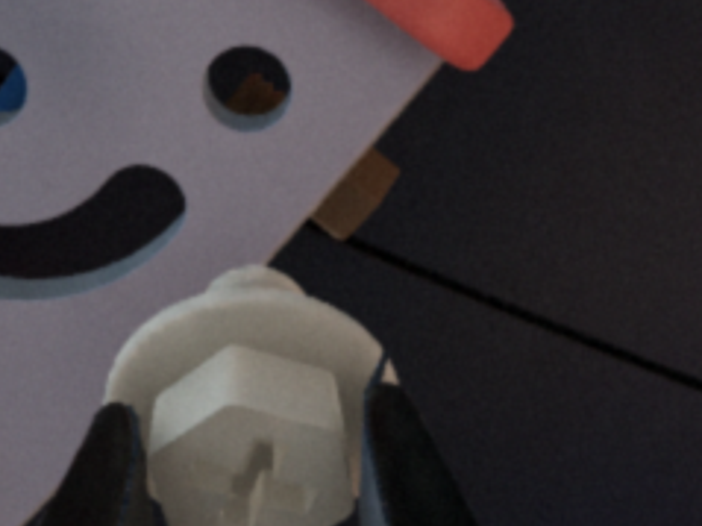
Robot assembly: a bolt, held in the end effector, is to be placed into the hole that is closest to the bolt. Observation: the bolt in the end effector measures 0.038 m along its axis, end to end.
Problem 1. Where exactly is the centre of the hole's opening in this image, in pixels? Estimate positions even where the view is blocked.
(246, 89)
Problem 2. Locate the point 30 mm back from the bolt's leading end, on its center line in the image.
(249, 441)
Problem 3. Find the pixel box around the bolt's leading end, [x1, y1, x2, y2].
[203, 261, 299, 344]
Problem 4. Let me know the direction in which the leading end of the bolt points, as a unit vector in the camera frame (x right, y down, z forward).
[-0.02, -0.25, 0.97]
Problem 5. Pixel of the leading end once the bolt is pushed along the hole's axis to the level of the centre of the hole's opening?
(270, 178)
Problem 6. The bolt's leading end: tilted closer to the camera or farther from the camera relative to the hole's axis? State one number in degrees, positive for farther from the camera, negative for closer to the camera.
-1
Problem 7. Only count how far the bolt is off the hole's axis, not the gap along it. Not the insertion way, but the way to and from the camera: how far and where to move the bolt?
15.3 mm closer to the camera
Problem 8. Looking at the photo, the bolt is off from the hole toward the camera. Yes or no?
No
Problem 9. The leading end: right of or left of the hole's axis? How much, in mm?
right, 7.1 mm
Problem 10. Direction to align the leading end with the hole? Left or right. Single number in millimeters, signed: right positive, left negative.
-7.1
